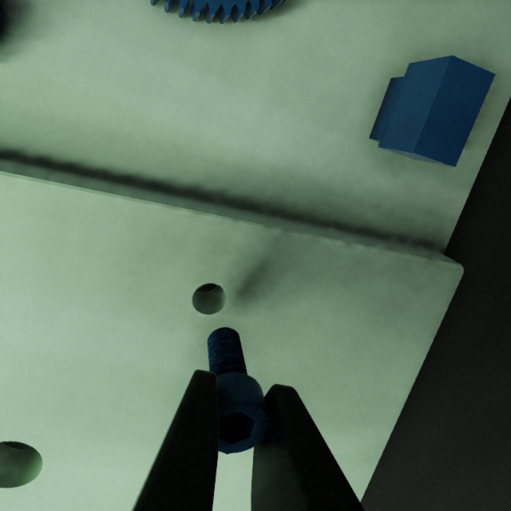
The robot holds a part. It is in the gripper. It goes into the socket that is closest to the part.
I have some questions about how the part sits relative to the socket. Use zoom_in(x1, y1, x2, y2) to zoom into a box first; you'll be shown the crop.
zoom_in(140, 270, 320, 450)
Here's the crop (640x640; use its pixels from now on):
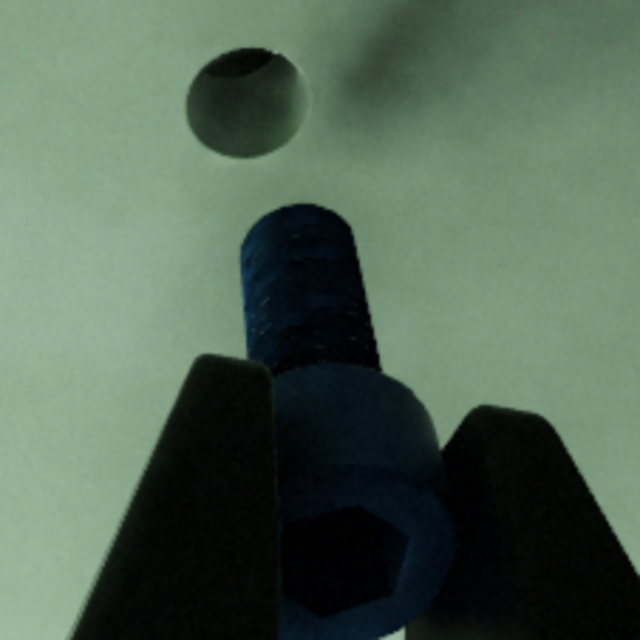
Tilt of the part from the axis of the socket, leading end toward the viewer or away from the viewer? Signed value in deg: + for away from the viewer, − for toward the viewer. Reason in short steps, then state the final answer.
Leading end at (297, 248)
20 mm back along its center line: (322, 447)
If it were straight, that would be at (345, 440)
The difference has a component of 1.4 px away from the viewer
At about 13.91 px/mm, that's 1.4 / 13.91 = 0.1 mm
Its back end leans asin(0.1 / 20) = 0° that way
=> 0
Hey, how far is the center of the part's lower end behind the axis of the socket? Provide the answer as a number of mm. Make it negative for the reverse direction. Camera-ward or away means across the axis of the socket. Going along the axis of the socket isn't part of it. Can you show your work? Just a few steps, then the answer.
Leading end at (297, 248), socket at (248, 104)
Gap along the axis ≈ 9.8 mm
Pushed straight in, it lands at (279, 178)
Its miss has a component of 79.4 px away from the viewer
Scale that way ≈ 11.6 px/mm
Offset = 79.4 / 11.6 = 6.8 mm
=> 6.8
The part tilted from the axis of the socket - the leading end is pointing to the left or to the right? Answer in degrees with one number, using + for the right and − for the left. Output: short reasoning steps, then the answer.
Leading end at (297, 248)
20 mm back along its center line: (322, 447)
If it were straight, that would be at (345, 440)
The difference has a component of 24.0 px to the left
At about 17.75 px/mm, that's 24.0 / 17.75 = 1.4 mm
Its back end leans asin(1.4 / 20) = 4° that way, so its leading end points to the right
=> 4
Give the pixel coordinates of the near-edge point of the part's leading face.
(285, 199)
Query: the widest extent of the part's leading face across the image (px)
116
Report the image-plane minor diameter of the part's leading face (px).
97
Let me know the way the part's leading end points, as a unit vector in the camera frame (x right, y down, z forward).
[-0.15, -0.37, 0.92]
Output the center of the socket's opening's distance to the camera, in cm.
10.4 cm
